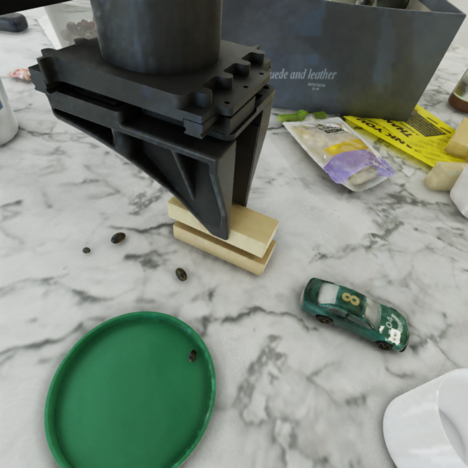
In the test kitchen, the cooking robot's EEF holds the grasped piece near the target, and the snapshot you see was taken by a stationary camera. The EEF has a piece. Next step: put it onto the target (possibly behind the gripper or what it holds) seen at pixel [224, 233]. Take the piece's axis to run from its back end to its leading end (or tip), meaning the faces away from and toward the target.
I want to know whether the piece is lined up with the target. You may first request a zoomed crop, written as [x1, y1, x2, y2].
[100, 140, 320, 360]
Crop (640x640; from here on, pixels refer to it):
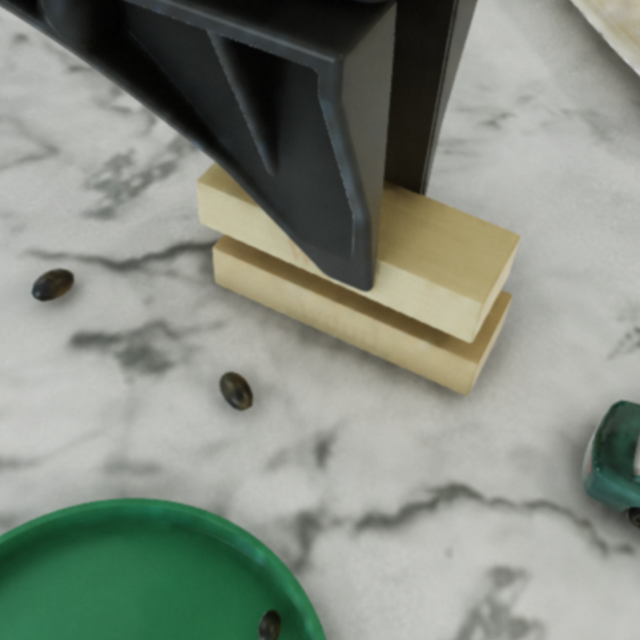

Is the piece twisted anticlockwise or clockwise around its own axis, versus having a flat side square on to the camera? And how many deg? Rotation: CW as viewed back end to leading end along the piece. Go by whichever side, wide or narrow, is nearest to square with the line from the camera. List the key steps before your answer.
Across its leading end, its midline runs from (226, 193) to (490, 308)
Square to the camera, that would run from (204, 232) to (501, 265)
So it's rolled about 23° clockwise
Final answer: 23° clockwise
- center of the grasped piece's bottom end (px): (353, 249)
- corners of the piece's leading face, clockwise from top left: (251, 166), (509, 274), (471, 345), (198, 223)
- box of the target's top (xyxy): [209, 187, 514, 366]
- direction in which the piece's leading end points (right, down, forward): [-0.11, 0.65, 0.75]
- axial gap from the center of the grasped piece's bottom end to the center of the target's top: 8.2 mm
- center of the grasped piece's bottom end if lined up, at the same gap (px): (364, 249)
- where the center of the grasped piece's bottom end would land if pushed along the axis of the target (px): (351, 270)
